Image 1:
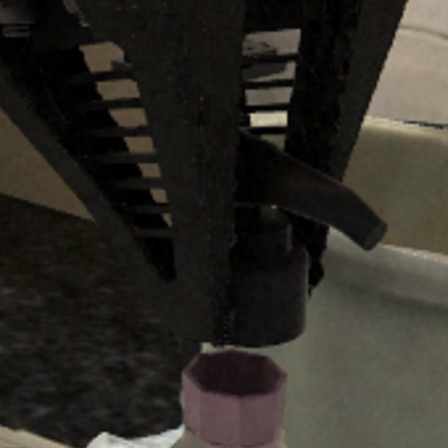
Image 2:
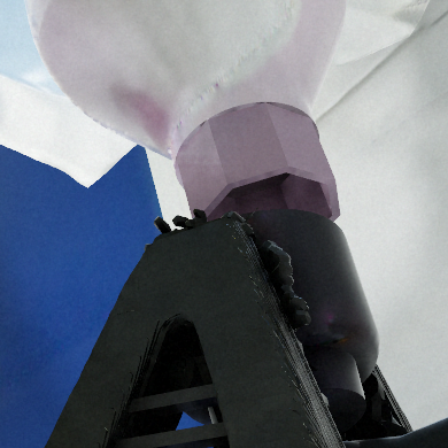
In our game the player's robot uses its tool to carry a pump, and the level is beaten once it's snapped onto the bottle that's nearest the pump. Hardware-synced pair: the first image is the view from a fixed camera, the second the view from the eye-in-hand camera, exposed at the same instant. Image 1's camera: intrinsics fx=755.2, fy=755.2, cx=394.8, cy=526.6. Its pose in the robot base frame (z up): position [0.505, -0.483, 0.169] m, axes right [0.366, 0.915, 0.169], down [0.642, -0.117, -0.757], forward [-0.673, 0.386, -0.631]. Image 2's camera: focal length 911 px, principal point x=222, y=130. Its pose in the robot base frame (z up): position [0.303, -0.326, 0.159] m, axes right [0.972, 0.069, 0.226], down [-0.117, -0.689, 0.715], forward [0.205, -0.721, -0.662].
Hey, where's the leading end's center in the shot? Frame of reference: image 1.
x=243, y=318

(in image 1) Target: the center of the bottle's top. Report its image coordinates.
x=236, y=372

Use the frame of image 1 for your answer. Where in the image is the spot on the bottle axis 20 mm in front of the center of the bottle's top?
x=239, y=296

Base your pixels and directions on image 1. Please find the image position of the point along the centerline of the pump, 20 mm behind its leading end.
x=243, y=237

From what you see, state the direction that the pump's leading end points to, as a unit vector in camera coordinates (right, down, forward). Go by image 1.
[-0.13, 0.75, 0.65]

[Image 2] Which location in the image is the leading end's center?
x=248, y=270

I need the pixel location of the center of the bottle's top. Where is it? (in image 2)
x=268, y=218

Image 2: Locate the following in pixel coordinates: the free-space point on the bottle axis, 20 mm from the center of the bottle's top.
x=303, y=323

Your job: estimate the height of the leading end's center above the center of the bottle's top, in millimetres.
11.2

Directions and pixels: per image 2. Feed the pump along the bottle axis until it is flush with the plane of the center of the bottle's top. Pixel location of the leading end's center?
x=231, y=213

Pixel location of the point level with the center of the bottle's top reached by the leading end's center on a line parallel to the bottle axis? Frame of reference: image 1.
x=241, y=359

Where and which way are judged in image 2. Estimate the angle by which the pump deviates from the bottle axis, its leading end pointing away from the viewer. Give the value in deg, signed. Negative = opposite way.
-2

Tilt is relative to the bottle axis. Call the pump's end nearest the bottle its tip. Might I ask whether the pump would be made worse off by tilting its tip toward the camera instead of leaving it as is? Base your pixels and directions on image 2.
Yes

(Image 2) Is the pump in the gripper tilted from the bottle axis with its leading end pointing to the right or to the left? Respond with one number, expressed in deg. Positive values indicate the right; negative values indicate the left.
1

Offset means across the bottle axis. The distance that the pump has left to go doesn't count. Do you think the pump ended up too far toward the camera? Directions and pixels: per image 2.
Yes

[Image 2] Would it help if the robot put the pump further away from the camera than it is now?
Yes
